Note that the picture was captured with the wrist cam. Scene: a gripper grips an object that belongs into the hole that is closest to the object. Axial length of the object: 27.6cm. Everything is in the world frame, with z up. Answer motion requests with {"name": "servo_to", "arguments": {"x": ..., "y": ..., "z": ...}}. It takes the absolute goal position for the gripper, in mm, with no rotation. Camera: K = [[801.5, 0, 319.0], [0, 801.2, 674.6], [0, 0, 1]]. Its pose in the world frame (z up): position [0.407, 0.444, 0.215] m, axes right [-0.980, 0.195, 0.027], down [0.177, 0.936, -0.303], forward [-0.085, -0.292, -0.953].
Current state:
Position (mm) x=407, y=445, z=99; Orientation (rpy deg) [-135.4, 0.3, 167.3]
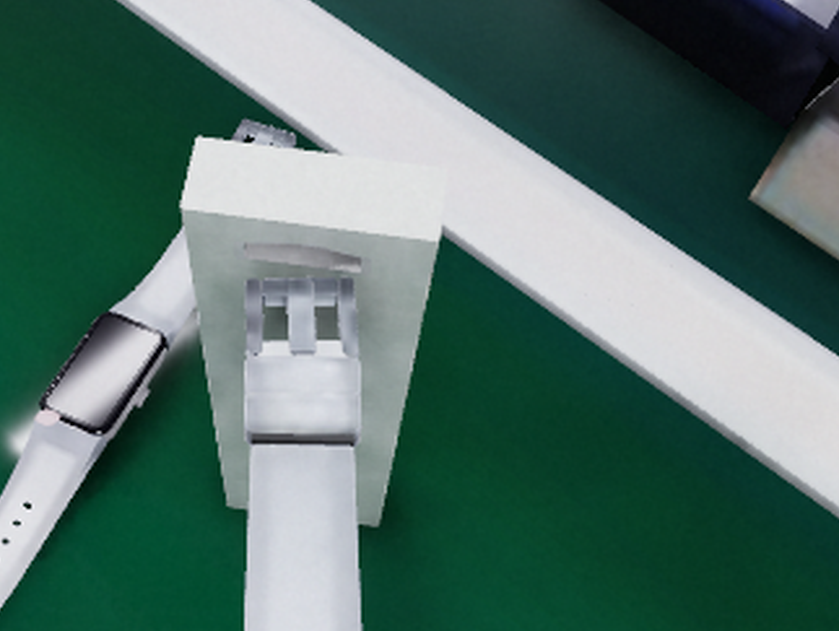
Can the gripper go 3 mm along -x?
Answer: {"name": "servo_to", "arguments": {"x": 404, "y": 445, "z": 99}}
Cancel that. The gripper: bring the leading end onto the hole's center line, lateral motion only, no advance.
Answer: {"name": "servo_to", "arguments": {"x": 407, "y": 445, "z": 103}}
